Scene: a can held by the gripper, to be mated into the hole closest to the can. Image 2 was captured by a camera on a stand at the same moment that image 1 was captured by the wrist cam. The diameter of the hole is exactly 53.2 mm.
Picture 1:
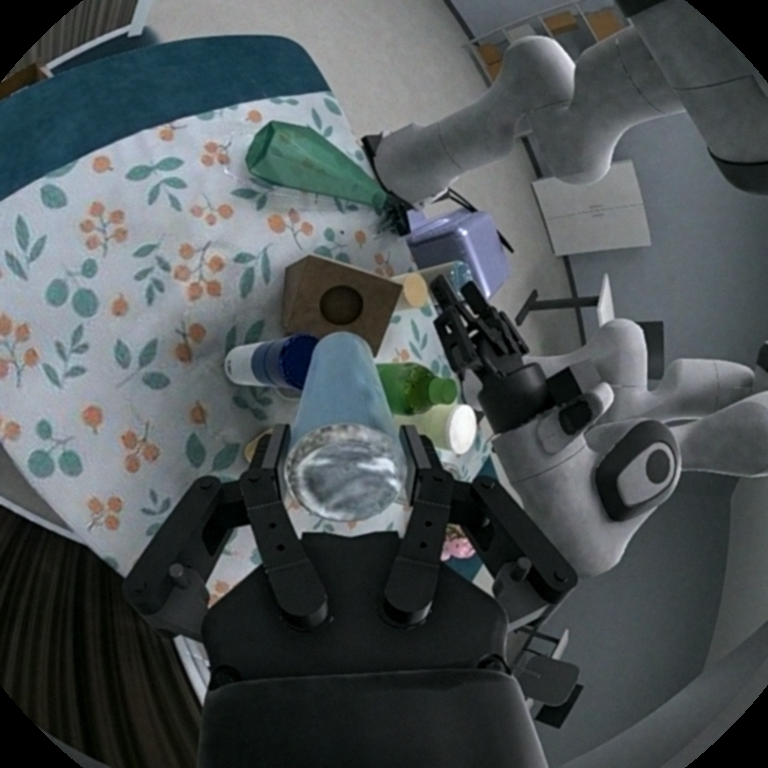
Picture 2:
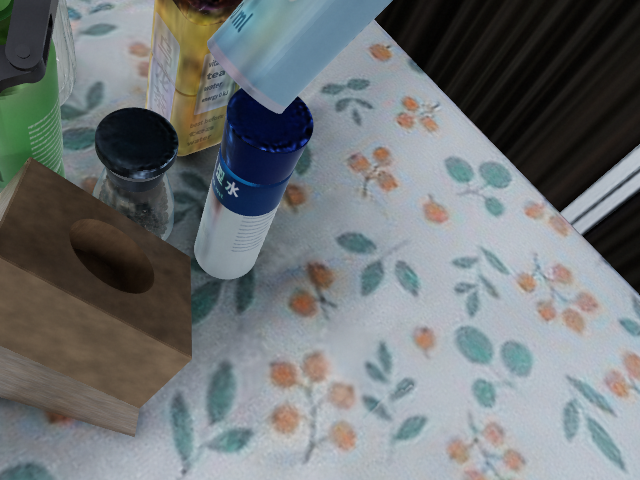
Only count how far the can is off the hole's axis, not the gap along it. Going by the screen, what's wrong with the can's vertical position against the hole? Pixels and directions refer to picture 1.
It's low
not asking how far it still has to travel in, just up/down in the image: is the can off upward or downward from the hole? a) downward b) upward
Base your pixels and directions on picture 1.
a
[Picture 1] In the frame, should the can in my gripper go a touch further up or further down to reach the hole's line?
up
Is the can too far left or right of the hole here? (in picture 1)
left
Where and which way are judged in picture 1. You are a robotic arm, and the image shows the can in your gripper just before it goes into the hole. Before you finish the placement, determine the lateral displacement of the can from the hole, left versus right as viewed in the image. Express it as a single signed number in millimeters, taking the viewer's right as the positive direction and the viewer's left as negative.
-0.9 mm
